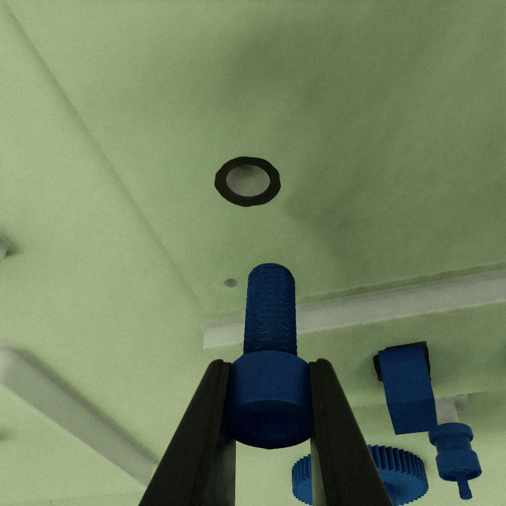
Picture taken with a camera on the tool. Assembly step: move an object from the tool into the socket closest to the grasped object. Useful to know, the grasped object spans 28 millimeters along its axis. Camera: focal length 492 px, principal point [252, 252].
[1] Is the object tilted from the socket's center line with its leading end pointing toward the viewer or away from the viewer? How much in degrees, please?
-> away, 6°
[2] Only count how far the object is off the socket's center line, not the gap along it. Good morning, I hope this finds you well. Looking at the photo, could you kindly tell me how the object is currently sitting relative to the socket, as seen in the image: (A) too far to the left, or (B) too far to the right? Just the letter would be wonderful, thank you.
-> B
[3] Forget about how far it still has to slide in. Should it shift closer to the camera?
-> Yes
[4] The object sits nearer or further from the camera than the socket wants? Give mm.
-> Further, 5.6 mm.
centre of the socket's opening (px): [247, 182]
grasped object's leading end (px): [271, 279]
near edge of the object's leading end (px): [272, 262]
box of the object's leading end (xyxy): [247, 262, 294, 296]
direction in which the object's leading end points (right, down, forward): [0.03, -0.66, 0.75]
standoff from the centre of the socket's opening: 20.2 mm
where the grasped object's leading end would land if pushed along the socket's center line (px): [270, 204]
